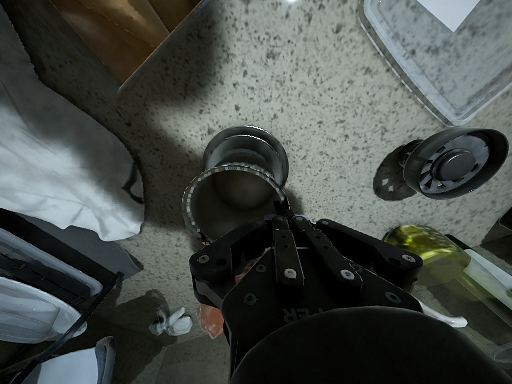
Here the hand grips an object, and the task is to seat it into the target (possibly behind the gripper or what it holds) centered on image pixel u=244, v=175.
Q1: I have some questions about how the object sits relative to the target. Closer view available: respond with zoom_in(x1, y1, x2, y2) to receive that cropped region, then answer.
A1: zoom_in(180, 90, 340, 250)
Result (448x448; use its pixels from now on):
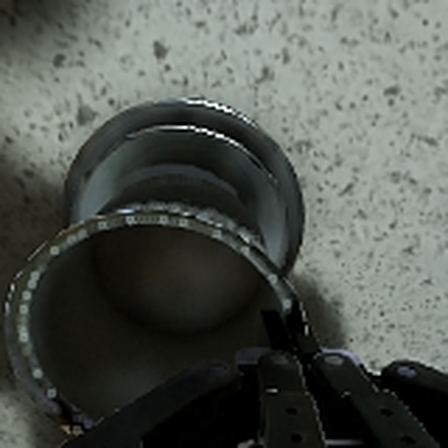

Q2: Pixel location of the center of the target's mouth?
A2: [180, 240]

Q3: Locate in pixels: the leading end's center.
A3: [177, 261]

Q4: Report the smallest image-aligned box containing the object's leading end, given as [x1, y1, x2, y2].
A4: [91, 174, 263, 332]

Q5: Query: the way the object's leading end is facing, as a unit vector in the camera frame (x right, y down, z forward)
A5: [0.02, -0.46, 0.89]

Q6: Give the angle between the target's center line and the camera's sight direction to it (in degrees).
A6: 22°

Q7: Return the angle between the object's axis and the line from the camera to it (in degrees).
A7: 25°

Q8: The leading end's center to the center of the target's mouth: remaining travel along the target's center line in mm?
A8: Unclear at this size: about 0 to 20 mm. A closer look would help.

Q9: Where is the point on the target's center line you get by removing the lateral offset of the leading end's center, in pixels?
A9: [179, 244]

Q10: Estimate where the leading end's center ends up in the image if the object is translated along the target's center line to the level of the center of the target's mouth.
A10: [178, 256]

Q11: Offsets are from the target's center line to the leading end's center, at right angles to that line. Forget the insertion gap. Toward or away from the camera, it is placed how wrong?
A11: Too far away from the camera

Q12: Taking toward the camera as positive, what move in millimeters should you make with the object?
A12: 9.0 mm

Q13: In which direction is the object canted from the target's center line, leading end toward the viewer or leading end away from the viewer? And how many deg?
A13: away, 1°
